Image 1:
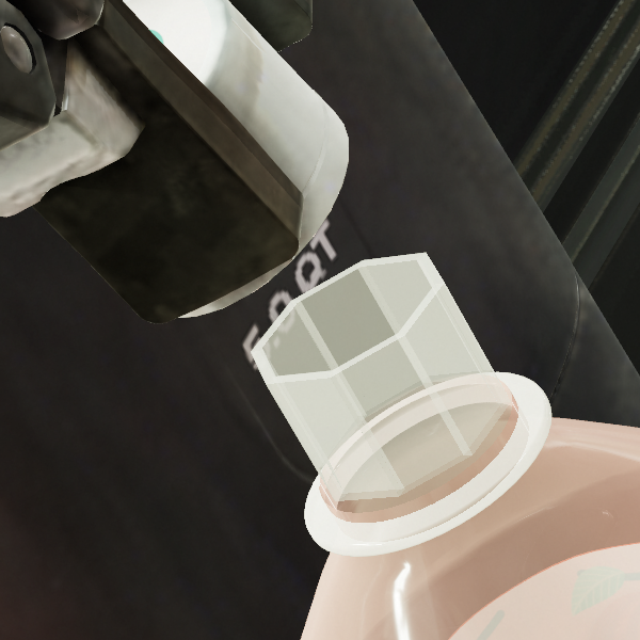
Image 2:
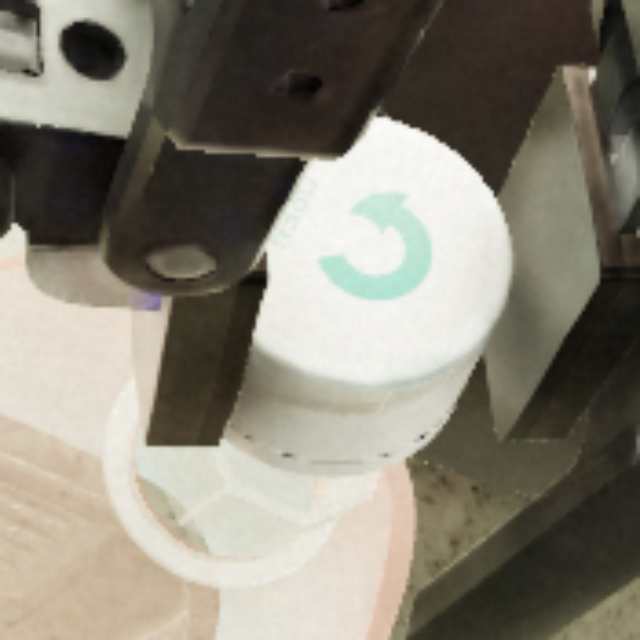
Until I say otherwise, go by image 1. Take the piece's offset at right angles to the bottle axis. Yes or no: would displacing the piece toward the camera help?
No
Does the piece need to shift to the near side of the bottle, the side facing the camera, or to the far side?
far
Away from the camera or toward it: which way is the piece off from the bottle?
toward
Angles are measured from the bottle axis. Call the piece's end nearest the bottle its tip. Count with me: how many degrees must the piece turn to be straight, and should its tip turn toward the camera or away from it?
10 degrees, toward the camera.
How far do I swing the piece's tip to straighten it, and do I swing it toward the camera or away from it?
10°, toward the camera
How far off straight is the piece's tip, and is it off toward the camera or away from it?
10°, away from the camera
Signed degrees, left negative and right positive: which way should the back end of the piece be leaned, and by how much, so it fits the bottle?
+11°
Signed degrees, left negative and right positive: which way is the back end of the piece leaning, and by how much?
-11°
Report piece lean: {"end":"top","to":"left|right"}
{"end":"top","to":"left"}
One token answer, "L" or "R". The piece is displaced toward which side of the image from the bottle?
L
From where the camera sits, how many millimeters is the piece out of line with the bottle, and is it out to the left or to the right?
4.5 mm, to the left
